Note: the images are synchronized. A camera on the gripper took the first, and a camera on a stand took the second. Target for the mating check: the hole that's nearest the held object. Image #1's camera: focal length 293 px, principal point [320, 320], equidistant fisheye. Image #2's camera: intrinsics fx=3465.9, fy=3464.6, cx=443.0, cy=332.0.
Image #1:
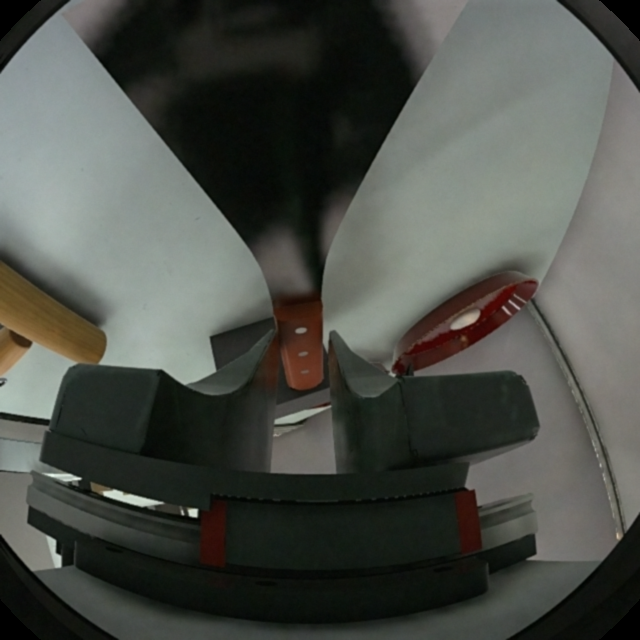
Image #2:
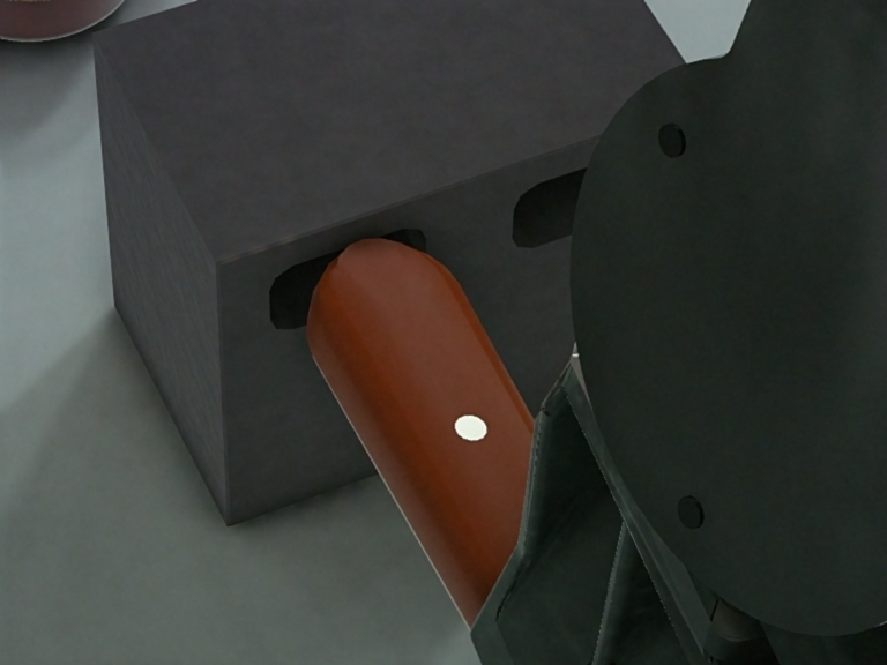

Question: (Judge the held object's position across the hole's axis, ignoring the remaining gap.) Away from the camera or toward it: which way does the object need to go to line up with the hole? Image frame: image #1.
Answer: away
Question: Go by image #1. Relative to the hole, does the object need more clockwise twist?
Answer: No.
